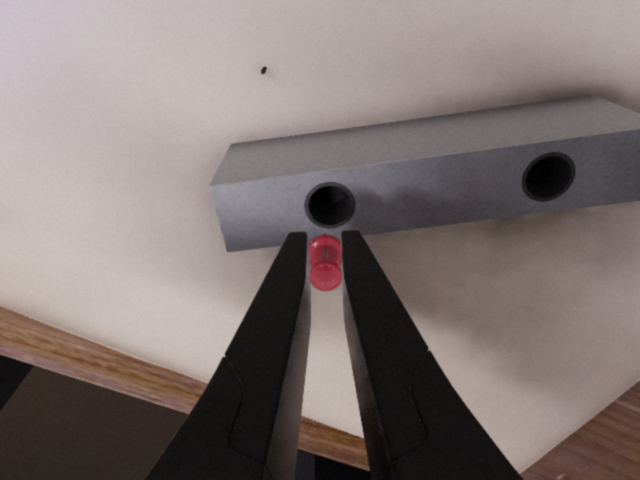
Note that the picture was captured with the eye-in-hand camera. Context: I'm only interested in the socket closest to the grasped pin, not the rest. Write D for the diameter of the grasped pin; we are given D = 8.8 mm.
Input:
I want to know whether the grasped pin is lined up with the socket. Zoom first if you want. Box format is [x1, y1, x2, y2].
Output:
[250, 160, 420, 330]
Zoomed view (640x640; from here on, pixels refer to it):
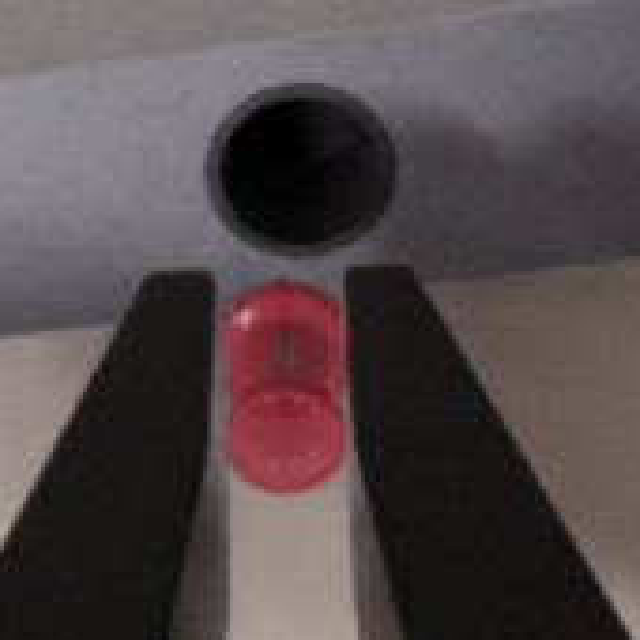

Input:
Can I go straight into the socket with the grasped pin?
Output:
No. Swing the grasped pin's back end 5° further from the camera, pivoting on its leading end. Shift the grasped pin 2 mm to the right. Then guide it straight in.
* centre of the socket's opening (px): (300, 172)
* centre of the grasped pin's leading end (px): (281, 273)
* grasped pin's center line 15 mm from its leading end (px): (283, 369)
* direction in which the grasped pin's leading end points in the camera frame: [0.00, -0.40, 0.92]

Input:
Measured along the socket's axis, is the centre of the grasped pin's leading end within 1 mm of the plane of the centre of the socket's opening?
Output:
no
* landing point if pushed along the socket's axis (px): (278, 182)
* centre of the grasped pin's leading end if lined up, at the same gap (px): (307, 262)
